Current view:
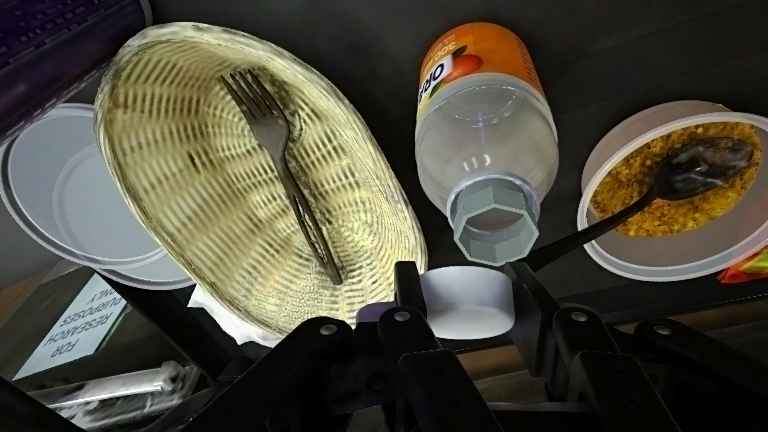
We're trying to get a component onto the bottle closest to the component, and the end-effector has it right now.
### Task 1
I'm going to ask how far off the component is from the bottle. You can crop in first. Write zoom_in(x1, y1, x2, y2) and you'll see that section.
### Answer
zoom_in(310, 130, 600, 420)
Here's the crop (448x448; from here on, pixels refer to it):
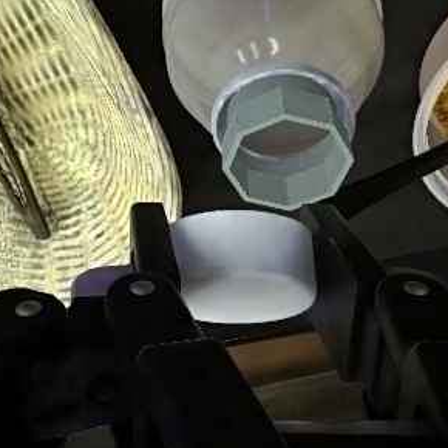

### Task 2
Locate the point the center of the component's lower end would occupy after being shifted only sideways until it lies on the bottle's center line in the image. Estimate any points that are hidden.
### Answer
[294, 205]

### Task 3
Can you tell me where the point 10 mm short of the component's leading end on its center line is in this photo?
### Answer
[235, 284]

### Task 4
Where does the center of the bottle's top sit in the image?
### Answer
[287, 165]

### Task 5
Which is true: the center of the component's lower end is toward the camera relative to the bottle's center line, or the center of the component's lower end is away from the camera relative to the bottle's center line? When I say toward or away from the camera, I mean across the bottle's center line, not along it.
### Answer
Away

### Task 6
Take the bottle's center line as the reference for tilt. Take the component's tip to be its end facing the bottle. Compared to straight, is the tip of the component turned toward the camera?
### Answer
Yes

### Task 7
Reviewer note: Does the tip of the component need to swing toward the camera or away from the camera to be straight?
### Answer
The tip needs to swing 21° away from the camera.

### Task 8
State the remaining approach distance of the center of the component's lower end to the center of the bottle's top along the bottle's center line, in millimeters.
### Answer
12.9 mm

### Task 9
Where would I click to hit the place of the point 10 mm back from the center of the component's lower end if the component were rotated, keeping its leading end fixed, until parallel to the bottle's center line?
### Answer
[235, 275]

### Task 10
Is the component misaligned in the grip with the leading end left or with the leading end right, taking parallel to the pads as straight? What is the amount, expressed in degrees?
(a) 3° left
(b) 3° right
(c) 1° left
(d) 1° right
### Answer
b

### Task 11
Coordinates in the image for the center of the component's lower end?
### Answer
[233, 240]

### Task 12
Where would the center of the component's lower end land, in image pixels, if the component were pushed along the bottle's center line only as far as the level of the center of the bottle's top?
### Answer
[231, 200]
